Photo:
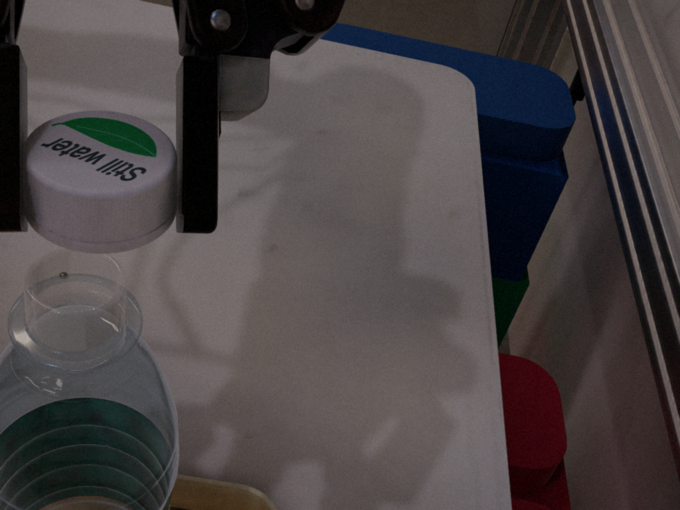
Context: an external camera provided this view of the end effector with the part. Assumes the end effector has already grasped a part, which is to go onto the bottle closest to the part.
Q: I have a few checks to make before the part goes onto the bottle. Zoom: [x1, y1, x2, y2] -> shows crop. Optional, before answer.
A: [0, 90, 370, 460]
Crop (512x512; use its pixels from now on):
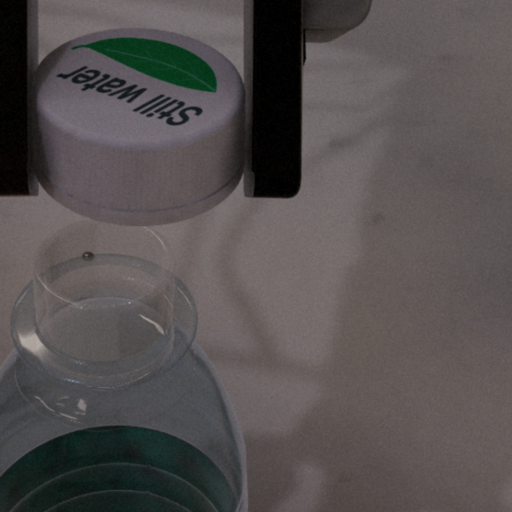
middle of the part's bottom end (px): (141, 159)
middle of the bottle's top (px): (104, 260)
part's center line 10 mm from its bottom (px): (140, 109)
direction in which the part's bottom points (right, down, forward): [-0.17, 0.74, 0.65]
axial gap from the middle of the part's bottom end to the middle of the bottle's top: 34.1 mm
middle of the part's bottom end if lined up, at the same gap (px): (102, 115)
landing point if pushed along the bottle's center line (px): (139, 303)
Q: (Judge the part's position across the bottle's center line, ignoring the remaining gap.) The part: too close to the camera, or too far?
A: Too close
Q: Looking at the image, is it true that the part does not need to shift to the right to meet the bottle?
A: Yes
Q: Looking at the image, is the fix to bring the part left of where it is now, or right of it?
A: The fix is to bring it left.
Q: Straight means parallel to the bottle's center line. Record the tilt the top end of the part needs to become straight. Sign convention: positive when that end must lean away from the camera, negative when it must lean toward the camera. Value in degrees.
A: -2°
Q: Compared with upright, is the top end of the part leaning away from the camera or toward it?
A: away
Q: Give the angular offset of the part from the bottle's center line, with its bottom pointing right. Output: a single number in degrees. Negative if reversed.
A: 1
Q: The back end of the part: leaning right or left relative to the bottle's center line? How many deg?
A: 1° left
